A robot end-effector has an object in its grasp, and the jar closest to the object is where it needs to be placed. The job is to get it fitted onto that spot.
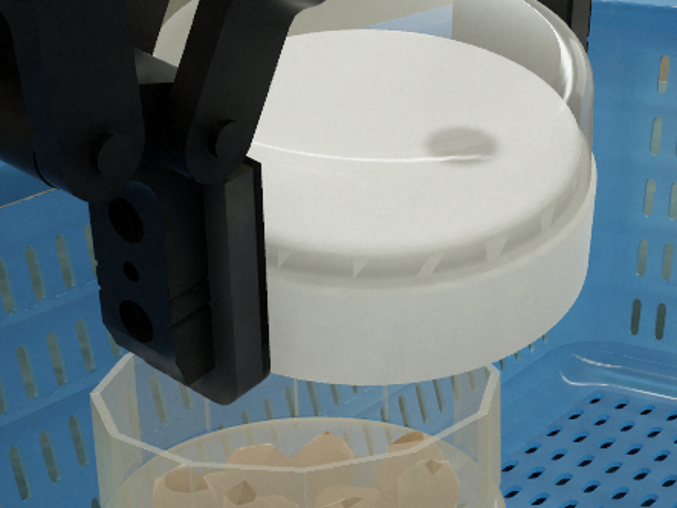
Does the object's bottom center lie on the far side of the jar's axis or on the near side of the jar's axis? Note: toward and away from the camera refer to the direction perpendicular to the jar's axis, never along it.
far side
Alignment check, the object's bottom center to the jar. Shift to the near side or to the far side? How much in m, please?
near side, 0.0124 m
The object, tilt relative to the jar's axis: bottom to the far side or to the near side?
far side
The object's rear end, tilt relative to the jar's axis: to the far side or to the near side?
near side
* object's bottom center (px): [366, 245]
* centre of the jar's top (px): [297, 382]
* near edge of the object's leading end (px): [375, 386]
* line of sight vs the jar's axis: 67°
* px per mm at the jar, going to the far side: 2.6
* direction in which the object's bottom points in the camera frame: [-0.03, 0.80, 0.60]
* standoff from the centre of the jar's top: 0.0173 m
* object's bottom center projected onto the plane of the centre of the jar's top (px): [370, 349]
